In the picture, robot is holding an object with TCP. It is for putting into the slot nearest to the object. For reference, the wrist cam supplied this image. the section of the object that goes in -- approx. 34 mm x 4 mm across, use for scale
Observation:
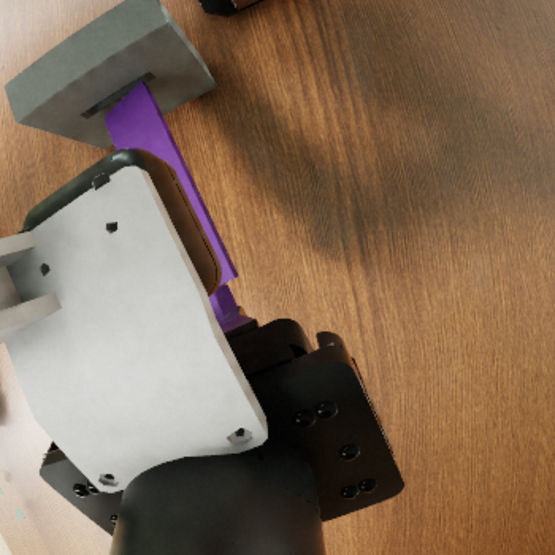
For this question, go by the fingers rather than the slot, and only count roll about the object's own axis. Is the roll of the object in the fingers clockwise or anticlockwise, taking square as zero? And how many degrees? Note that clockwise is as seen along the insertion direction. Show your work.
Across its leading end, its midline runs from [105, 116] to [142, 80]
Square in the fingers, that would run from [99, 114] to [148, 83]
So it's rolled about 20° anticlockwise
So: 20° anticlockwise
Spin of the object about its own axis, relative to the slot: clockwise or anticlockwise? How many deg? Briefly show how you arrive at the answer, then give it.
Across its leading end, its midline runs from [105, 116] to [142, 80]
Matched to the slot, that would run from [99, 114] to [148, 83]
So it's rolled about 20° anticlockwise
So: 20° anticlockwise
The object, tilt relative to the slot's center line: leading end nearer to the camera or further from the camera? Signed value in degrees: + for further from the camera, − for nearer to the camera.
7
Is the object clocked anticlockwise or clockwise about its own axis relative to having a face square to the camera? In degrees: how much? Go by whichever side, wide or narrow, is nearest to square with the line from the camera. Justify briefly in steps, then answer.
Across its leading end, its midline runs from [105, 116] to [142, 80]
Square to the camera, that would run from [96, 111] to [150, 87]
So it's rolled about 36° anticlockwise
So: 36° anticlockwise
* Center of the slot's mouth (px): [117, 95]
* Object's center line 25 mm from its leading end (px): [139, 134]
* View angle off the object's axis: 57°
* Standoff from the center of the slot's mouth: 3.5 mm
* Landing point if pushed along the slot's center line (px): [121, 93]
